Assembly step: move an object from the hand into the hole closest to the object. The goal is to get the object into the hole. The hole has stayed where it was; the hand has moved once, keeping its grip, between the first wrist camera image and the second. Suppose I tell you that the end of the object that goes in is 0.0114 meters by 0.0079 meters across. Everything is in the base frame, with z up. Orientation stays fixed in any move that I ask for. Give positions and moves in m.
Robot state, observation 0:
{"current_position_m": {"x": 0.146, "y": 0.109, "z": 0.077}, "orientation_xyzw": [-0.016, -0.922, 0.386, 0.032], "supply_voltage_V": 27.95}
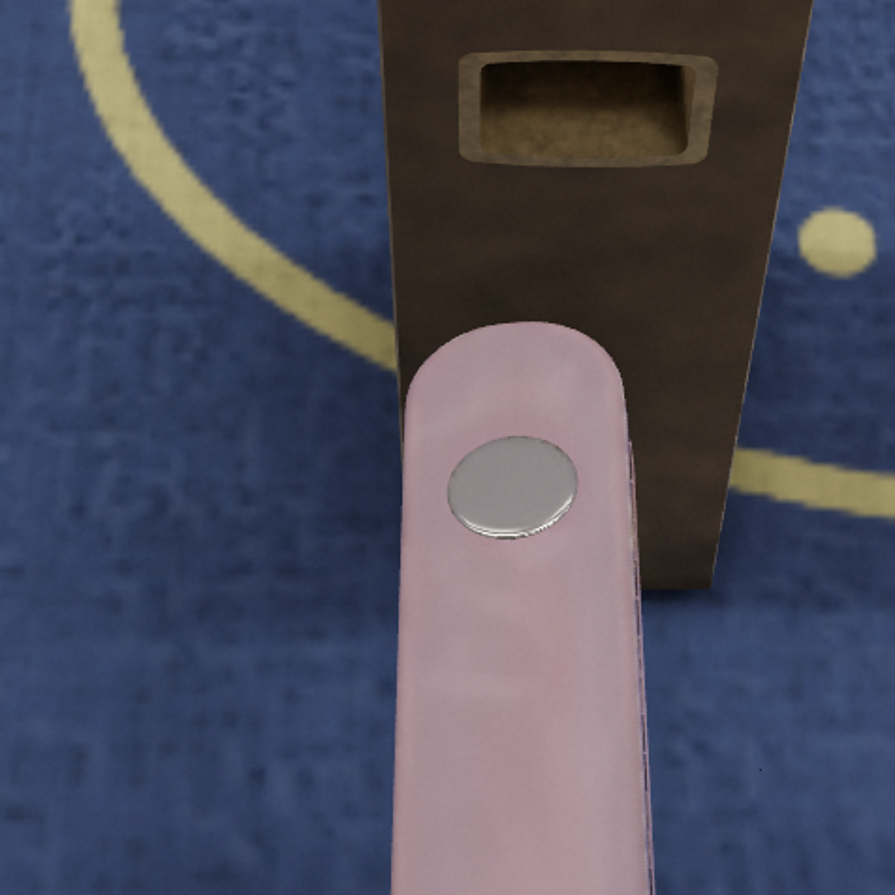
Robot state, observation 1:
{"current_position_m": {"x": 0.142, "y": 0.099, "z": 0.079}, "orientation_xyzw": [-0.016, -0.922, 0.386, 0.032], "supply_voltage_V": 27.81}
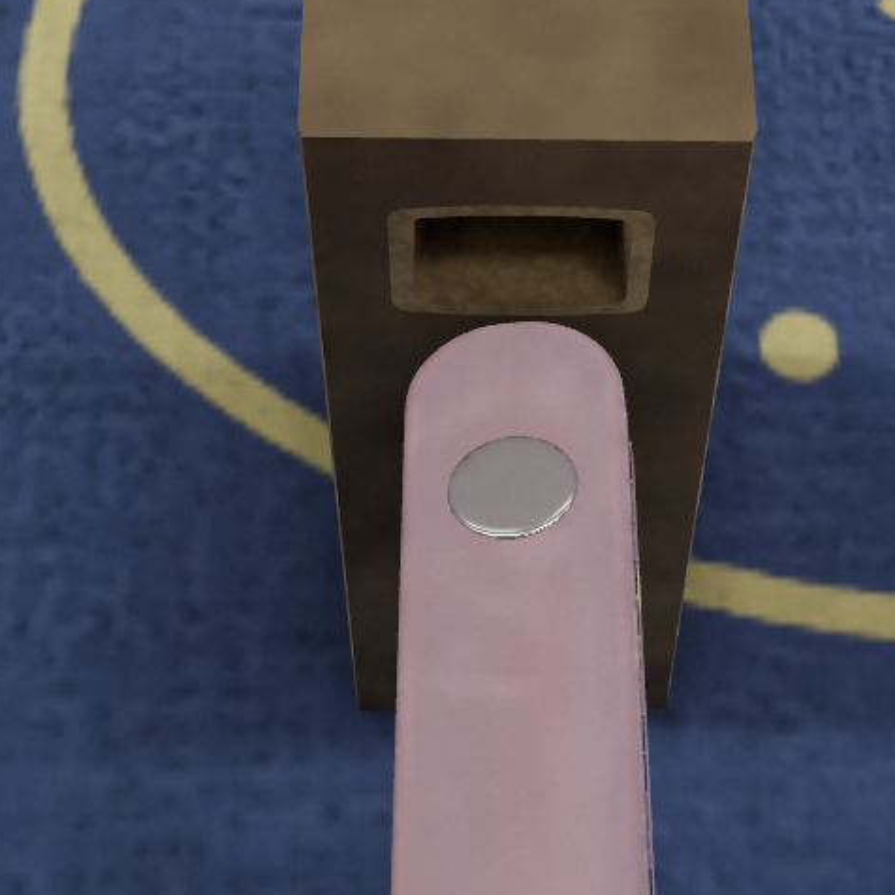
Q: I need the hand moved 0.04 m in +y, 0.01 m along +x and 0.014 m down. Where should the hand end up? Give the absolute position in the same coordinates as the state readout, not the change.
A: {"x": 0.152, "y": 0.139, "z": 0.065}

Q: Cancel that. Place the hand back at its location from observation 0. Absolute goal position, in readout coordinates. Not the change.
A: {"x": 0.146, "y": 0.109, "z": 0.077}
